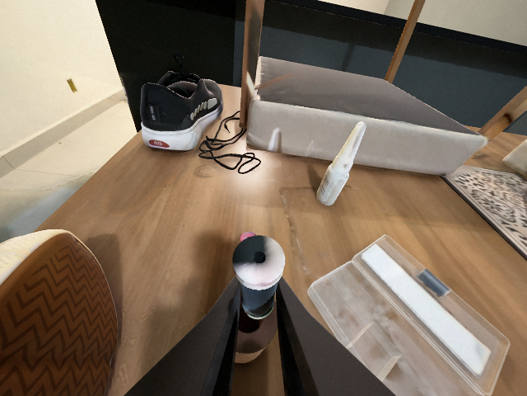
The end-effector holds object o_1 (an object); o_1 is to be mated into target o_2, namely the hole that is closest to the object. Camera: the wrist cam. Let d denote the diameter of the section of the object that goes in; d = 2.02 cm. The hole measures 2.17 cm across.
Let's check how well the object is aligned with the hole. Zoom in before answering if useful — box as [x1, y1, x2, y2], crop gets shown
[170, 220, 320, 370]
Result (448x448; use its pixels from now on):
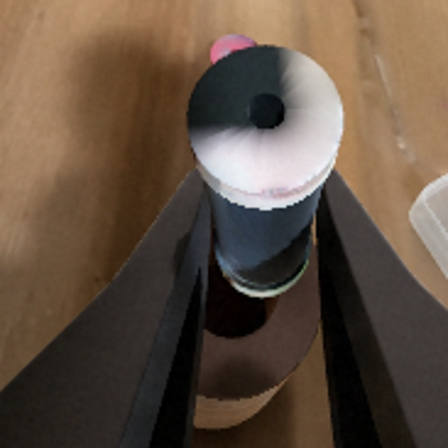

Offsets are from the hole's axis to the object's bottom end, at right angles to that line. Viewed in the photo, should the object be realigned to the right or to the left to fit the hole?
Left

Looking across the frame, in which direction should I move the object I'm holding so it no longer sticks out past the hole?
To the left.

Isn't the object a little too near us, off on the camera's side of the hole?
No

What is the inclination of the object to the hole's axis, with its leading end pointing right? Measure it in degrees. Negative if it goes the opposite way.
5

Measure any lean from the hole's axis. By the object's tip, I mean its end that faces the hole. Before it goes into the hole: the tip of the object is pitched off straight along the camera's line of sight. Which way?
Away from the lens

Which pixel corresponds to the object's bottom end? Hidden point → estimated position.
x=262, y=241

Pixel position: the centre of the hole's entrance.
x=233, y=280

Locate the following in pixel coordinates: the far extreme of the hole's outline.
x=250, y=231

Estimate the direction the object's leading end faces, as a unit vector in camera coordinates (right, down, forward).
[-0.03, 0.67, 0.74]

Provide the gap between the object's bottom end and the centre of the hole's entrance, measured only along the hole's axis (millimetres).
15.7

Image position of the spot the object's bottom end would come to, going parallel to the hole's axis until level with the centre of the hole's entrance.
x=254, y=265

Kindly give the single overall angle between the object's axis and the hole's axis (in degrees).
8
